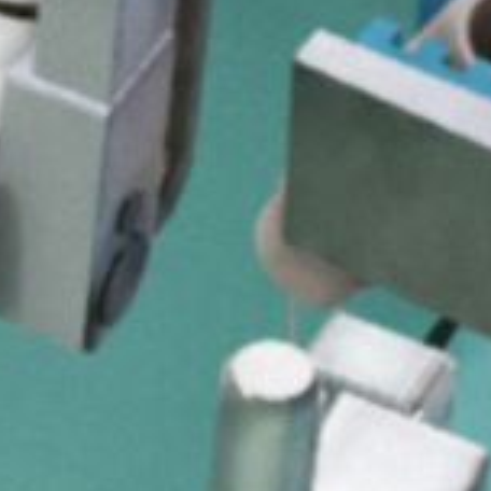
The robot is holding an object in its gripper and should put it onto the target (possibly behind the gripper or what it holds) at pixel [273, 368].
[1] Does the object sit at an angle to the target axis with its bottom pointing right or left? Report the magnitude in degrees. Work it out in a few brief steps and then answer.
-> Bottom at [311, 252]
10 mm back along its center line: [377, 186]
If it were straight, that would be at [325, 148]
The difference has a component of 57.2 px right
At about 14.14 px/mm, that's 57.2 / 14.14 = 4.0 mm
Its upper end leans asin(4.0 / 10) = 24° that way, so its bottom points left
Answer: 24 degrees left

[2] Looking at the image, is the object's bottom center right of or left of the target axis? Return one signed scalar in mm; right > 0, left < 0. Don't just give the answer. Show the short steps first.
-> Bottom at [311, 252], target at [273, 368]
Gap along the axis ≈ 12.5 mm
Pushed straight on, it lands at [294, 378]
Its miss has a component of 22.6 px right
Scale that way ≈ 13.72 px/mm
Offset = 22.6 / 13.72 = 1.6 mm
Answer: 1.6

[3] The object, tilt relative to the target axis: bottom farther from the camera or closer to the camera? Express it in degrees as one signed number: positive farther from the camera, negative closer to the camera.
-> 13

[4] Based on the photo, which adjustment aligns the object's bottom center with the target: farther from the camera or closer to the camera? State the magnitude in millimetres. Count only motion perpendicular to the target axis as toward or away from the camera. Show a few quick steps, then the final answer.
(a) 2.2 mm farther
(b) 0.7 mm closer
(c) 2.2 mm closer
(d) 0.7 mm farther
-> Bottom at [311, 252], target at [273, 368]
Gap along the axis ≈ 12.5 mm
Pushed straight on, it lands at [294, 378]
Its miss has a component of 7.0 px closer to the camera
Scale that way ≈ 9.38 px/mm
Offset = 7.0 / 9.38 = 0.7 mm
Answer: d

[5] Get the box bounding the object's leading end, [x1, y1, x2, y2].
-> [253, 194, 368, 310]

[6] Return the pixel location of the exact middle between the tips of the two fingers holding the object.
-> [380, 66]

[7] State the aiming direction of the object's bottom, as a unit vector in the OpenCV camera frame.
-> [-0.44, 0.45, 0.77]

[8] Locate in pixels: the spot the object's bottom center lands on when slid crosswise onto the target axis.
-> [289, 242]
